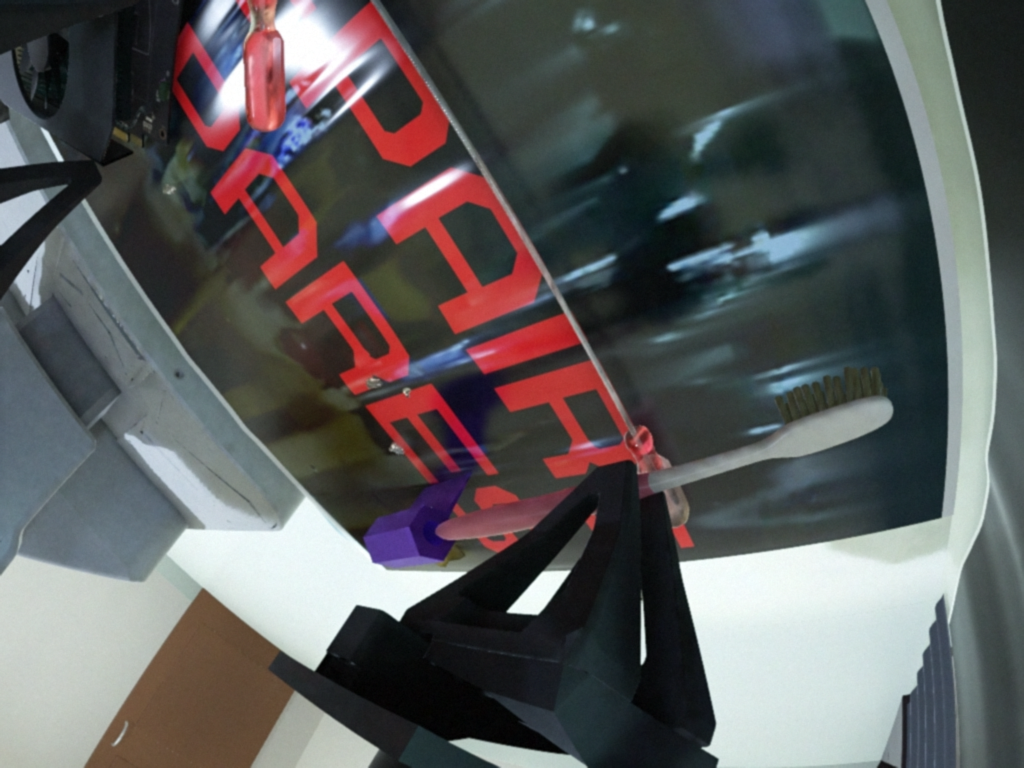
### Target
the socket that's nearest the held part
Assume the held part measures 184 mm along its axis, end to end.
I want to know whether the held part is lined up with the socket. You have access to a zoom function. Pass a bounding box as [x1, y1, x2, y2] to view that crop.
[370, 480, 500, 610]
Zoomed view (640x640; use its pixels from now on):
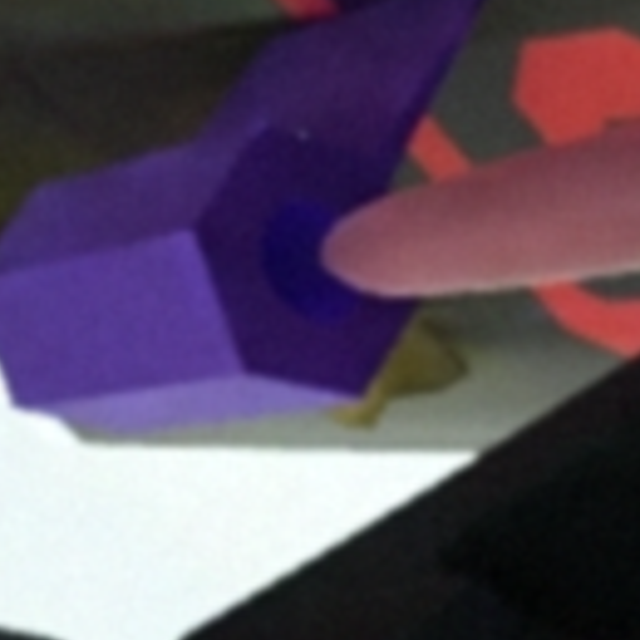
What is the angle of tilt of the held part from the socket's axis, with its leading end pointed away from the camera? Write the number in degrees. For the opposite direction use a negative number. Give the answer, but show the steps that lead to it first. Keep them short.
If it were straight, the held part would be seen about 38° from end-on
It's seen about 36° from end-on
Its rear end leans 38 - 36 = 2° toward the camera, so its leading end points away from the camera
=> +2
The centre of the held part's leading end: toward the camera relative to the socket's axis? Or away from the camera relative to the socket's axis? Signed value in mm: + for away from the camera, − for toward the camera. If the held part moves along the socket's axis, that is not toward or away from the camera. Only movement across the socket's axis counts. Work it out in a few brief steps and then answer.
Leading end at [333, 259], socket at [314, 262]
Gap along the axis ≈ 8.5 mm
Pushed straight in, it lands at [278, 271]
Its miss has a component of 36.8 px toward the camera
Scale that way ≈ 8.35 px/mm
Offset = 36.8 / 8.35 = 4.4 mm
=> -4.4
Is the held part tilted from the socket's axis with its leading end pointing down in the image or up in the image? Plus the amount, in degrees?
up, 1 degree
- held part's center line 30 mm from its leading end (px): [543, 215]
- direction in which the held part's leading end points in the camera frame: [-0.69, 0.34, 0.65]
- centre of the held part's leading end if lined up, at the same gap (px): [369, 249]
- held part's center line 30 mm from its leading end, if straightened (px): [553, 209]
